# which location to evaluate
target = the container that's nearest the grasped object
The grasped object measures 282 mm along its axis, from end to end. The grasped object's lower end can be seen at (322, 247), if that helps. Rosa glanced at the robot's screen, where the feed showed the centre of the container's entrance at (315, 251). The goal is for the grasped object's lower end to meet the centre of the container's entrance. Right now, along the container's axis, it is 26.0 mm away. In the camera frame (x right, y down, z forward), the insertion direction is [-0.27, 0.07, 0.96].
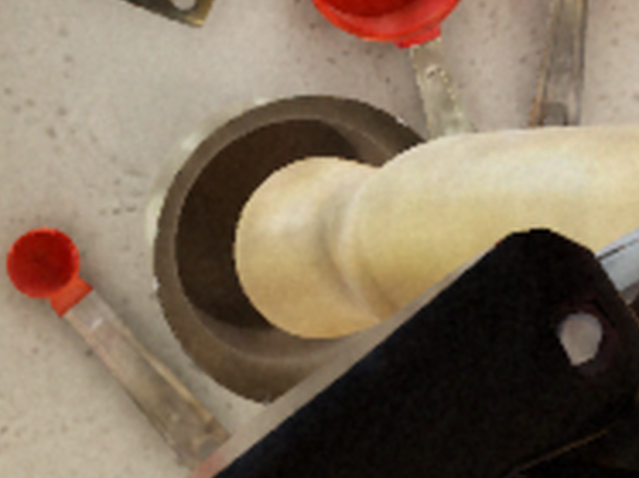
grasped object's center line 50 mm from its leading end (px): (385, 244)
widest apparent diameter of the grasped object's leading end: 178 px
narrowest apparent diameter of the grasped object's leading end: 170 px
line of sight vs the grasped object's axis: 15 degrees
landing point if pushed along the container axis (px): (310, 239)
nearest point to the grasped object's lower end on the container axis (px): (326, 260)
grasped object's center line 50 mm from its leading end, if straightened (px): (349, 264)
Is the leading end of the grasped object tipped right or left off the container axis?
left
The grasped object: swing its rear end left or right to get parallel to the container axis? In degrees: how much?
left, 9 degrees
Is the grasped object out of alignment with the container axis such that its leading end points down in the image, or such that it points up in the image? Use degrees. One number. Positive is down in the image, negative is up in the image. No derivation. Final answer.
+4
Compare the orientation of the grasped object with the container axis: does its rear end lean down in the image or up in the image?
up
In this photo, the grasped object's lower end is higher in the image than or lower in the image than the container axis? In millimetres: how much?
higher, 3 mm
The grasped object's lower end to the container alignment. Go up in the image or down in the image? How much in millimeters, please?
down, 3 mm
